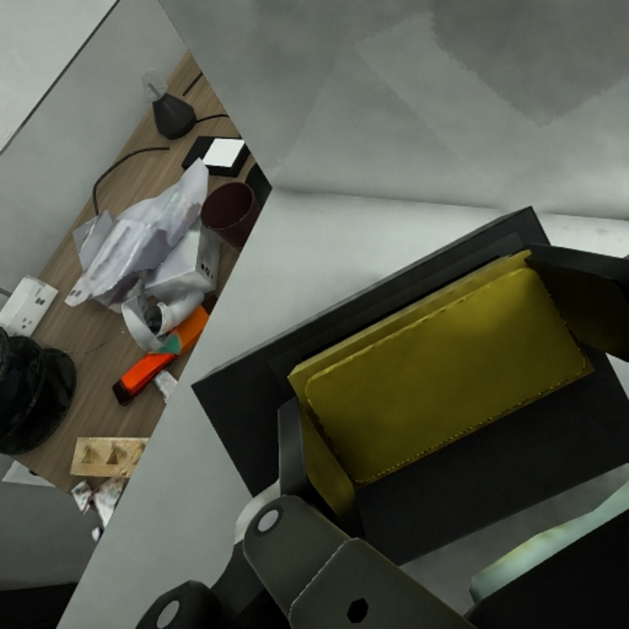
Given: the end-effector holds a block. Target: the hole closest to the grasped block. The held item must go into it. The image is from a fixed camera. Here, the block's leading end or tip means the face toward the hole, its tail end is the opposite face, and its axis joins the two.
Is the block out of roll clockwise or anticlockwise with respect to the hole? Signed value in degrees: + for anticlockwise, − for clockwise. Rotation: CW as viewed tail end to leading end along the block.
0

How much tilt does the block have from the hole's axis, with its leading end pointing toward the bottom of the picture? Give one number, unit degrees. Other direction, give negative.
4

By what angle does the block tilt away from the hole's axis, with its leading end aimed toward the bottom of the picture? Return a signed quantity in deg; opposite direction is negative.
4

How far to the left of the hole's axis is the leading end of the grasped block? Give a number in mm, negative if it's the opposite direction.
0

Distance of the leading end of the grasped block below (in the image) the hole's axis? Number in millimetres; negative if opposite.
0
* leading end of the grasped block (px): (423, 362)
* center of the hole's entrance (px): (420, 360)
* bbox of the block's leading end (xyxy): [295, 257, 555, 464]
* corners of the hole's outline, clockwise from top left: (293, 361), (498, 254), (551, 358), (346, 459)
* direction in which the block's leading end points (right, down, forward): [0.07, -0.03, 1.00]
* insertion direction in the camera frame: [0.07, -0.09, 0.99]

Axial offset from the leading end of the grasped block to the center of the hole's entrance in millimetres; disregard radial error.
Unclear from nearly end-on: about 0 to 11 mm. A side view would help.
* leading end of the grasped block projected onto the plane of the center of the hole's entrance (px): (420, 360)
